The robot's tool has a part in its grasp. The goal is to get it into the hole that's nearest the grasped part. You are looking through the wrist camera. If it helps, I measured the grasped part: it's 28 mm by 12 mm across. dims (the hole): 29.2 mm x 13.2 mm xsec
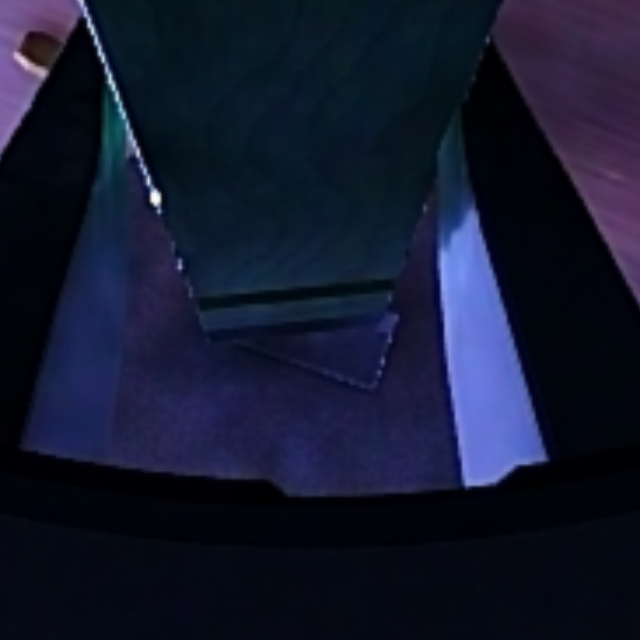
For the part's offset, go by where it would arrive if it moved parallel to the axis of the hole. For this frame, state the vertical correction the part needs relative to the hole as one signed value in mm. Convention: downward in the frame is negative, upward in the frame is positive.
-3.8 mm

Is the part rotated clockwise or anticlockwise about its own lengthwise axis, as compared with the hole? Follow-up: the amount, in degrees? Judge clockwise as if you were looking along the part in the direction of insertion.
25° anticlockwise

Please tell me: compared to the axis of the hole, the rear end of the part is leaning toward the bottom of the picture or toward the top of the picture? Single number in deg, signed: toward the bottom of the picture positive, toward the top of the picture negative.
3

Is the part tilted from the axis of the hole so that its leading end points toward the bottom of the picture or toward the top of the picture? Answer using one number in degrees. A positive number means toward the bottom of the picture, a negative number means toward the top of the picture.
-3

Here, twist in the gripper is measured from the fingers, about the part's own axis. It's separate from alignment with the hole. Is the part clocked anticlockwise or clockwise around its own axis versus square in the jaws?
anticlockwise
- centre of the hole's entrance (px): (301, 323)
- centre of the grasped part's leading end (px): (291, 298)
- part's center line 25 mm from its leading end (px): (291, 267)

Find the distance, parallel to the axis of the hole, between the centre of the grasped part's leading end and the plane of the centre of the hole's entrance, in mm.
Can't tell exactly when looking along the axis: probably 0 to 14 mm. A look from the side would settle it.
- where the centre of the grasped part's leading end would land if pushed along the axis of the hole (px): (291, 300)
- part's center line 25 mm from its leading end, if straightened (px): (292, 259)
